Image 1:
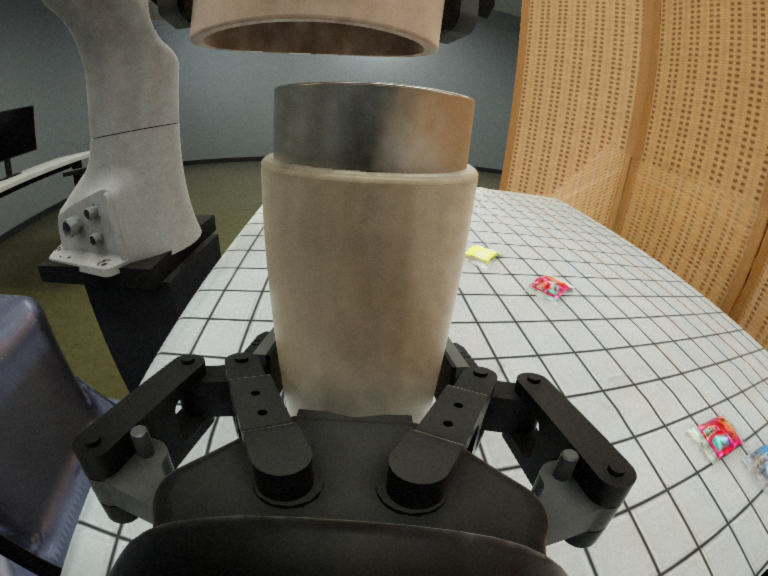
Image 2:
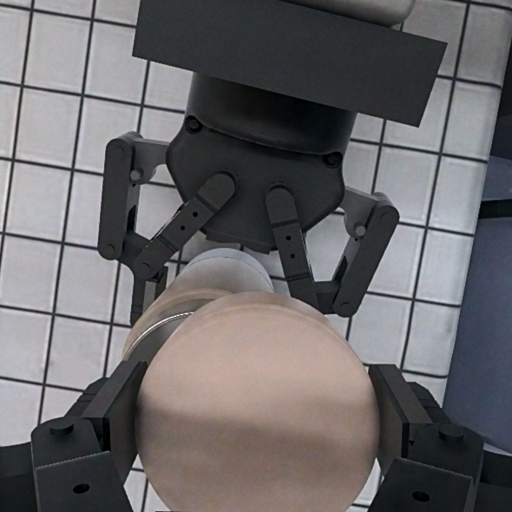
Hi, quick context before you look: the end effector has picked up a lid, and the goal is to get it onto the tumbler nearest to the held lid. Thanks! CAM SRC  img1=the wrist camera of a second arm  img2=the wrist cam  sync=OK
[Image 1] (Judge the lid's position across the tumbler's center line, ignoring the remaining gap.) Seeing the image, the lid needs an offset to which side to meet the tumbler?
The right

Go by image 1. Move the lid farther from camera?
Yes

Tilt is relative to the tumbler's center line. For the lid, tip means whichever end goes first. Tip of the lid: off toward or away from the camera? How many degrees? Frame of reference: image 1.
Away, 3°

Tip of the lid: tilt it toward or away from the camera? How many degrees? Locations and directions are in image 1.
Toward, 3°

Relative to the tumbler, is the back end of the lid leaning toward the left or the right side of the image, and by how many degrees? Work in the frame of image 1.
Toward the right side, 2 degrees

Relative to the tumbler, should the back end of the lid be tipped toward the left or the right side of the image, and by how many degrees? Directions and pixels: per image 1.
Toward the left side, 2 degrees
